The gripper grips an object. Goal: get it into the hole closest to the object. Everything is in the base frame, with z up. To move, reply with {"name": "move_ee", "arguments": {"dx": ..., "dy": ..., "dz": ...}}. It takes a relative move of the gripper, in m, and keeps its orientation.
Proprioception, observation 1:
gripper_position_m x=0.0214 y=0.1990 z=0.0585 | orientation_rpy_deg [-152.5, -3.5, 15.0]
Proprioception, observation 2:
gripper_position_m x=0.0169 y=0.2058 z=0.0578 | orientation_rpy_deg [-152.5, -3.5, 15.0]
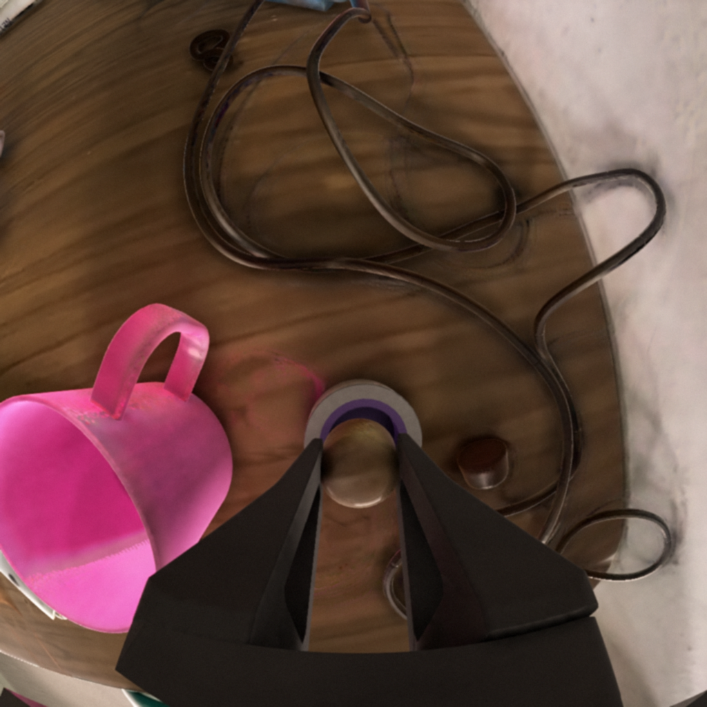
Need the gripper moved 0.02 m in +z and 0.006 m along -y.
{"name": "move_ee", "arguments": {"dx": 0.0000, "dy": -0.0060, "dz": 0.0200}}
